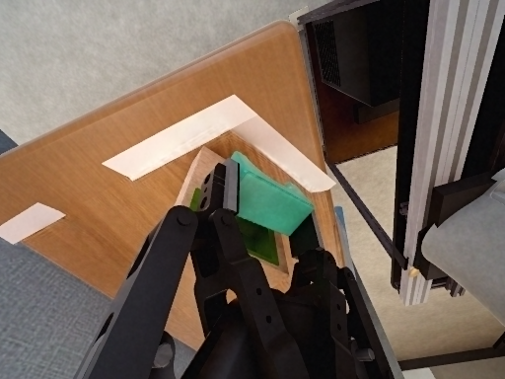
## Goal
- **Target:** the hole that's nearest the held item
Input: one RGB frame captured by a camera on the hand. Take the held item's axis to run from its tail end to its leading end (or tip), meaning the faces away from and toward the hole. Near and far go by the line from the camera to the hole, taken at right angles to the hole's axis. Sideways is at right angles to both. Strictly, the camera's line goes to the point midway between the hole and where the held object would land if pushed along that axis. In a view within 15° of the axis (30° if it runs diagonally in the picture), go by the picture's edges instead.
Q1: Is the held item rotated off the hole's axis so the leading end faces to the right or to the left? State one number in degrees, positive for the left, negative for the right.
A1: -6
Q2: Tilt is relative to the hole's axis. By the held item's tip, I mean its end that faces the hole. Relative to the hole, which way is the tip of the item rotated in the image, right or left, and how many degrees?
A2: Right, 6 degrees
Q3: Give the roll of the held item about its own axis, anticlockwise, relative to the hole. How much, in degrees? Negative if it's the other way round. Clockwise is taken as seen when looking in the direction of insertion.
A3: 9
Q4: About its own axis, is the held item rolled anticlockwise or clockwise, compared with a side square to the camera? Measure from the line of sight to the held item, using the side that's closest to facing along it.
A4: Anticlockwise
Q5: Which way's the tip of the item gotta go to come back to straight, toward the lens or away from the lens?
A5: Away
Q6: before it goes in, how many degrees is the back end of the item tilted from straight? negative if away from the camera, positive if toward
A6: -8°
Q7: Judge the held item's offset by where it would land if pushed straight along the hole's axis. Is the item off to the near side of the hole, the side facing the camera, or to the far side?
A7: far
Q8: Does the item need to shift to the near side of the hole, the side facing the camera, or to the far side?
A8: near
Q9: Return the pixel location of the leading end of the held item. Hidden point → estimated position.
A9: (251,211)
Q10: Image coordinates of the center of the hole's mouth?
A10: (237,226)
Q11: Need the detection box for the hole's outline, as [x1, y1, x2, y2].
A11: [195, 193, 272, 260]
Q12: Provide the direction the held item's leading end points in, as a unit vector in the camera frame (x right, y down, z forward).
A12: [-0.57, 0.76, 0.30]
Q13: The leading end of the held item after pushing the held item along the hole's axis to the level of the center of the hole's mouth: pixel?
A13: (239,223)
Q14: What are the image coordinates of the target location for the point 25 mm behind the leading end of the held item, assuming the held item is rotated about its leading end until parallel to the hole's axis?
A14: (274,187)
